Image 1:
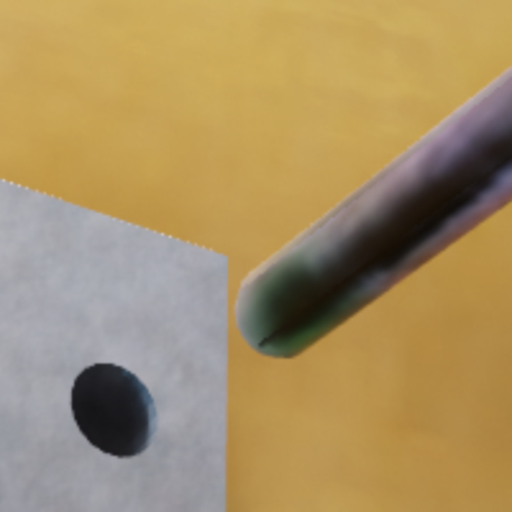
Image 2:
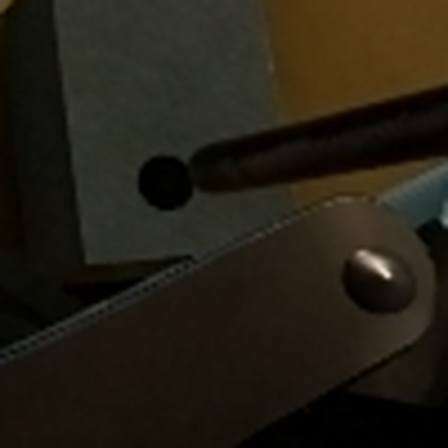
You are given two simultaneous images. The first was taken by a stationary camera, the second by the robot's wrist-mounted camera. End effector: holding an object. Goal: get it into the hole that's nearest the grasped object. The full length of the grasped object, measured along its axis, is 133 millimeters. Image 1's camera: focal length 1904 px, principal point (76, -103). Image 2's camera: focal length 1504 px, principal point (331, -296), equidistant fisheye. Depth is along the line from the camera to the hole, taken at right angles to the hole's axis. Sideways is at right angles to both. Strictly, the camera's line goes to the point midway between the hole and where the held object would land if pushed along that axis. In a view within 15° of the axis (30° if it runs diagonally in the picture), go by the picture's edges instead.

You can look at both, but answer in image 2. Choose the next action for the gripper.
Tilt the object's back end 6.6° up in the image and 2.2° farther from the camera, pivoting on its leading end. Shift the object 1.4 mm up in the image and 4.3 mm farther from the camera. Then guide it straight in.
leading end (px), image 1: (262, 323)
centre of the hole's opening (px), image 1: (114, 409)
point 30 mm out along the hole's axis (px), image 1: (250, 270)
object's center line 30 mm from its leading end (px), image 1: (464, 171)
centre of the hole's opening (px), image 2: (166, 182)
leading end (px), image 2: (209, 170)
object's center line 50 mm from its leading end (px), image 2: (360, 139)
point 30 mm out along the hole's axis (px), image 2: (232, 148)
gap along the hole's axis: 27.2 mm
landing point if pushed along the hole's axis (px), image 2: (150, 199)
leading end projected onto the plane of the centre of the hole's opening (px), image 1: (136, 446)
